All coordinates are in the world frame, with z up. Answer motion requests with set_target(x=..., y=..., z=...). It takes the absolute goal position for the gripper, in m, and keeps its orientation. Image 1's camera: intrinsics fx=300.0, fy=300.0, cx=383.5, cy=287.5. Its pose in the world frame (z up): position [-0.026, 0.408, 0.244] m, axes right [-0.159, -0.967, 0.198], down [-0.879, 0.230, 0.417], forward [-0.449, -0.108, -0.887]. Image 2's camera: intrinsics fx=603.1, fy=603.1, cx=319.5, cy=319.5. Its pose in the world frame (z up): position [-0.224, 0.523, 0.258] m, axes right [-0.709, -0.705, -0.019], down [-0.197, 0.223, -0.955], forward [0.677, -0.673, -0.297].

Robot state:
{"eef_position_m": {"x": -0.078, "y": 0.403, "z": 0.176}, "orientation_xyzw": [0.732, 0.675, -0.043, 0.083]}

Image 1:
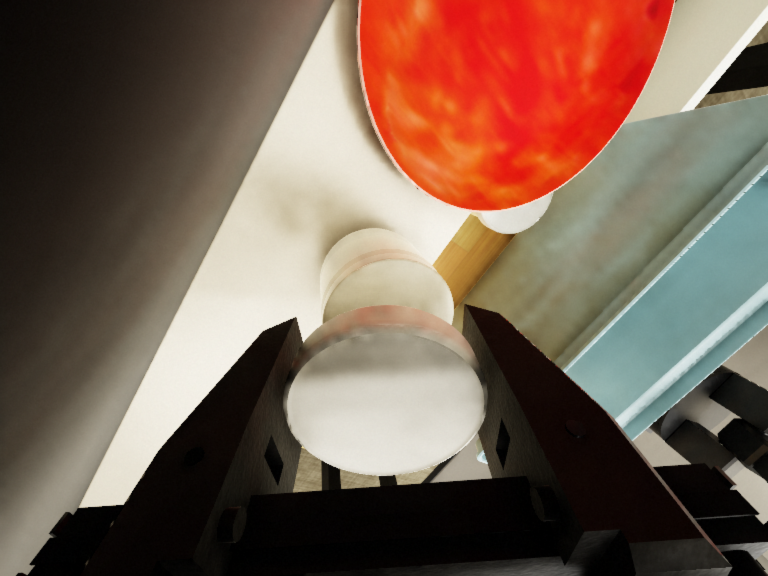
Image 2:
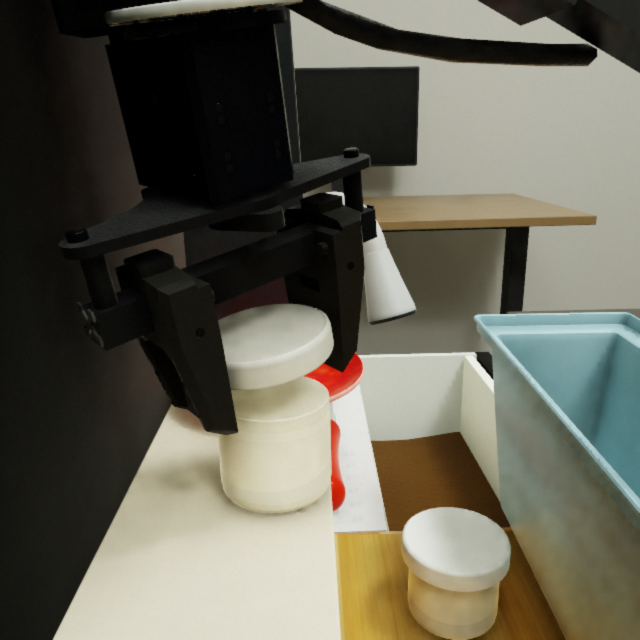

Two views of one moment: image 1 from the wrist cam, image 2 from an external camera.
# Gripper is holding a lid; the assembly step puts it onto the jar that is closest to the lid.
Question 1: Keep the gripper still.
set_target(x=-0.078, y=0.403, z=0.176)
